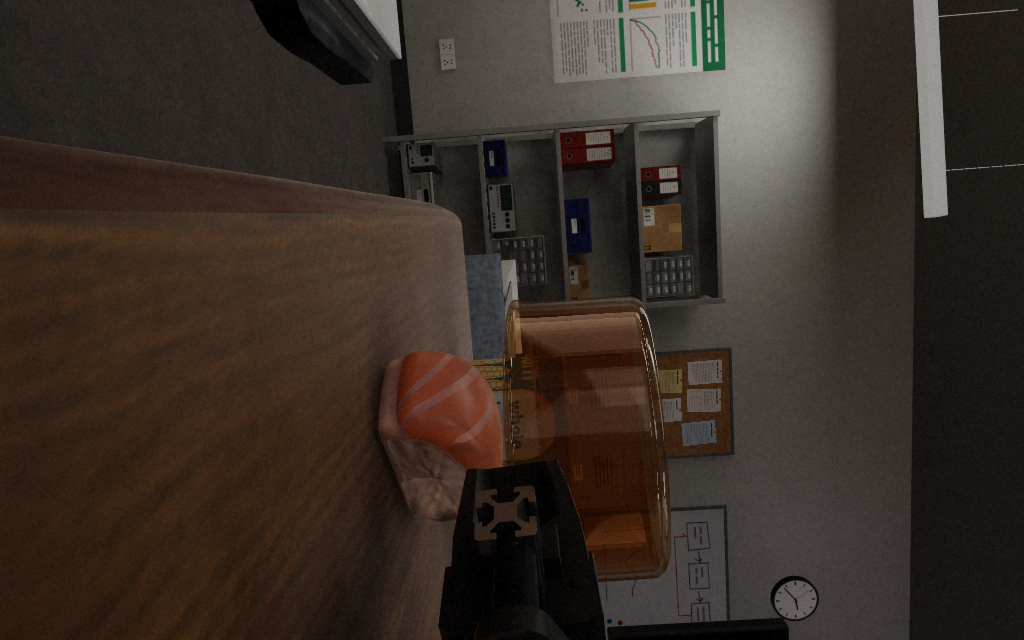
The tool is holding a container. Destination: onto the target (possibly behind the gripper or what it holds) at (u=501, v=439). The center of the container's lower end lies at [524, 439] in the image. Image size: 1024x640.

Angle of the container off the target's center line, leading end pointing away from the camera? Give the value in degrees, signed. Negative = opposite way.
5
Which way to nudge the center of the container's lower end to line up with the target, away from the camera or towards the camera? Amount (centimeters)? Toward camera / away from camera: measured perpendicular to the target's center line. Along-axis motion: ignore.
Unclear from this view: somewhere between 1.6 cm towards and 0.4 cm away. I'd look again from closer, or from another side.
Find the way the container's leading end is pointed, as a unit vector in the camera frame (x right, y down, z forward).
[-0.99, 0.08, 0.12]
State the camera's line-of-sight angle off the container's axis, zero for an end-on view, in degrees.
83 deg
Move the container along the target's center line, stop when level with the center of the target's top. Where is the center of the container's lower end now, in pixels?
[502, 440]
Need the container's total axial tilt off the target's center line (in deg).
5 deg
